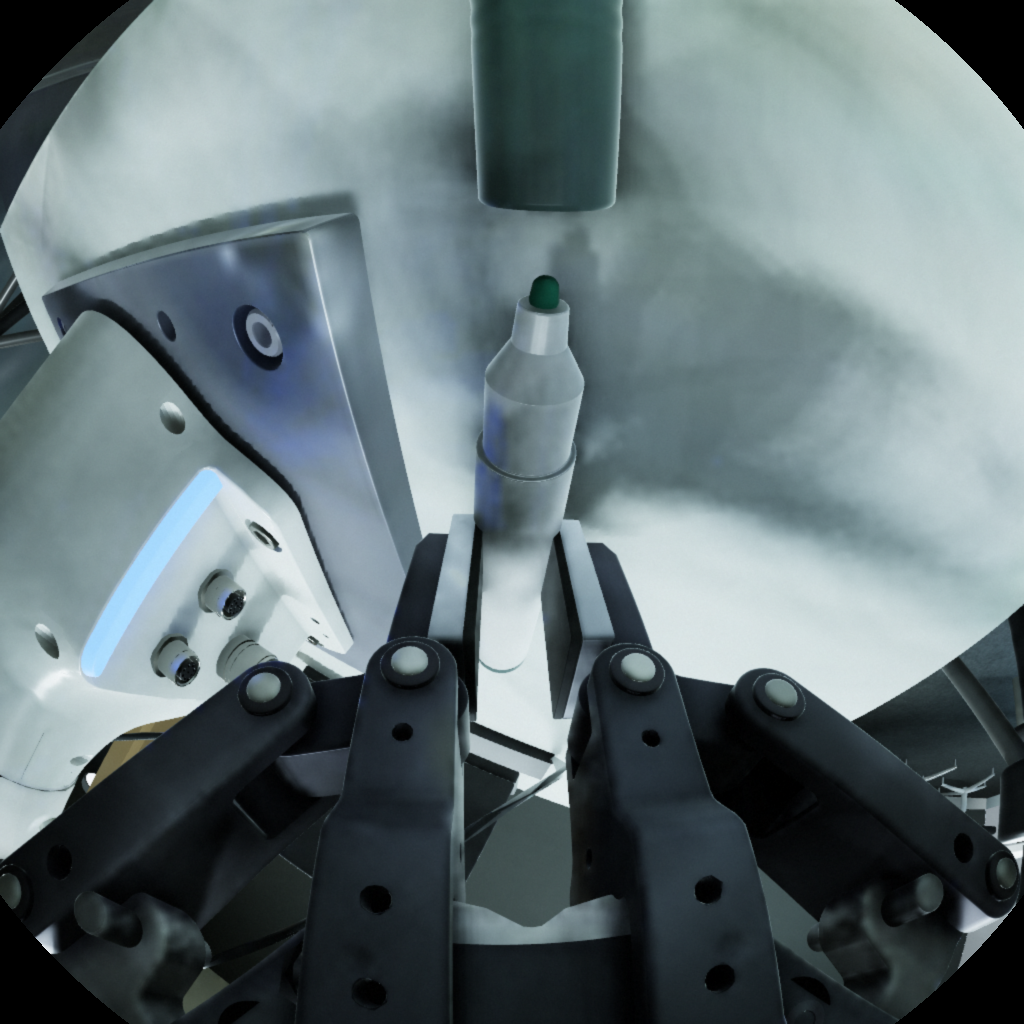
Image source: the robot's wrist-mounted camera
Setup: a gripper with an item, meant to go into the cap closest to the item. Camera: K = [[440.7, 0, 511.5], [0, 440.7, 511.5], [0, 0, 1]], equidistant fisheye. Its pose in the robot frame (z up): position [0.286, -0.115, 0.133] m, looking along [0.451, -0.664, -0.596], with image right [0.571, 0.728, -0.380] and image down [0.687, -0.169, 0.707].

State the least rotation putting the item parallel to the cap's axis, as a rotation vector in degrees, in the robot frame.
[1, 1, 5]
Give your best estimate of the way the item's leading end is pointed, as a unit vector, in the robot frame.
[-0.74, 0.67, -0.02]
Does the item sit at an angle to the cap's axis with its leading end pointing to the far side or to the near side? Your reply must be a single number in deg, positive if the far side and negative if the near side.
0
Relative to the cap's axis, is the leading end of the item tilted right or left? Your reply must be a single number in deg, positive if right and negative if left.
+5
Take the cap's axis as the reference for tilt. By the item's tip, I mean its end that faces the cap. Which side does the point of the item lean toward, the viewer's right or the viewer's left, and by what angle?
The viewer's right, 5°
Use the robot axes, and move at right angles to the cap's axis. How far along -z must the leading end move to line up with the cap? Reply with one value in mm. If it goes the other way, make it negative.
+2.6
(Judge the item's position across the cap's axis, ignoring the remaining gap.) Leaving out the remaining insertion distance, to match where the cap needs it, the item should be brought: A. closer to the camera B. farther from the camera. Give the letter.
B
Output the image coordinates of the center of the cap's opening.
(546, 200)
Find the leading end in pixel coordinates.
(546, 276)
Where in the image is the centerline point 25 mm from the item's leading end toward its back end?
(529, 422)
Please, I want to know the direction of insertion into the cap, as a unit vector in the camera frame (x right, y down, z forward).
[-0.02, -0.65, -0.76]
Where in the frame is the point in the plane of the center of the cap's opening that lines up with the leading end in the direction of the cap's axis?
(548, 203)
